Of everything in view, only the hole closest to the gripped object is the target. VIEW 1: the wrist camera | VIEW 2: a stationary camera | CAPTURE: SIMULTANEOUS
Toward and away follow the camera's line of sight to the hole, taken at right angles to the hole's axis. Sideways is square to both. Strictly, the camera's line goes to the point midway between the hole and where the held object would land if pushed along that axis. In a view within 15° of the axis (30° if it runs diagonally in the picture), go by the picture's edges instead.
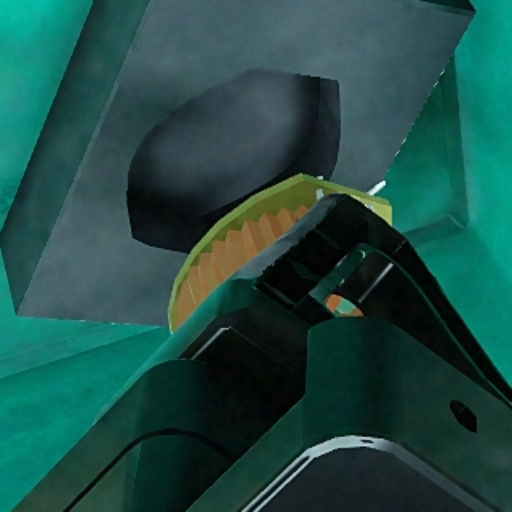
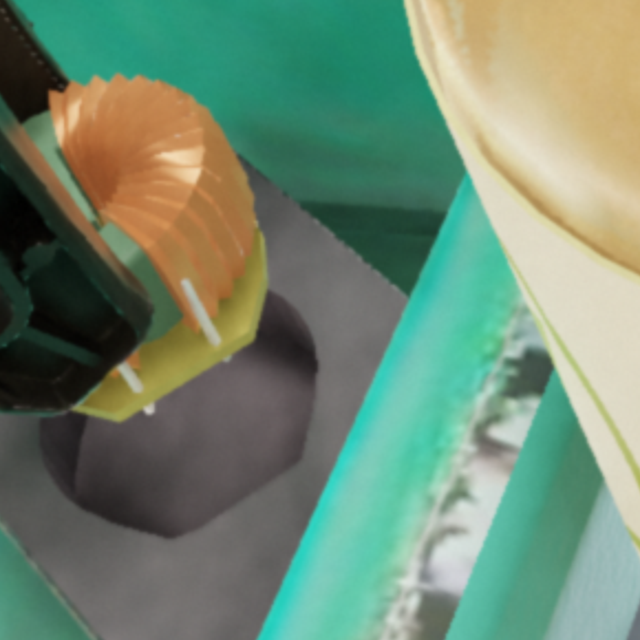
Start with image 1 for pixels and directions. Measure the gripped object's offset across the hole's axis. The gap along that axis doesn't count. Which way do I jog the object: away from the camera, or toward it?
toward

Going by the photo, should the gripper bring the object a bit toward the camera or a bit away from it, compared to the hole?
A bit toward the camera, 2 mm.
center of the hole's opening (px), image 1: [234, 168]
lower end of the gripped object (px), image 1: [278, 267]
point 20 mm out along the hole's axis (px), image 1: [274, 266]
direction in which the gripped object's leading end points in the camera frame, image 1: [-0.29, -0.62, 0.73]
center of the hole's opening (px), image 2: [175, 395]
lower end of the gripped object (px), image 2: [127, 281]
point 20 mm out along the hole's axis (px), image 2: [100, 275]
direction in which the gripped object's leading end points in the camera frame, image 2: [0.38, 0.64, 0.66]
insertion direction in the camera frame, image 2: [0.38, 0.65, 0.66]
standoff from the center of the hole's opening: 19 mm
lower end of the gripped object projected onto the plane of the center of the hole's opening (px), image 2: [195, 392]
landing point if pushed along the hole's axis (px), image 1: [242, 176]
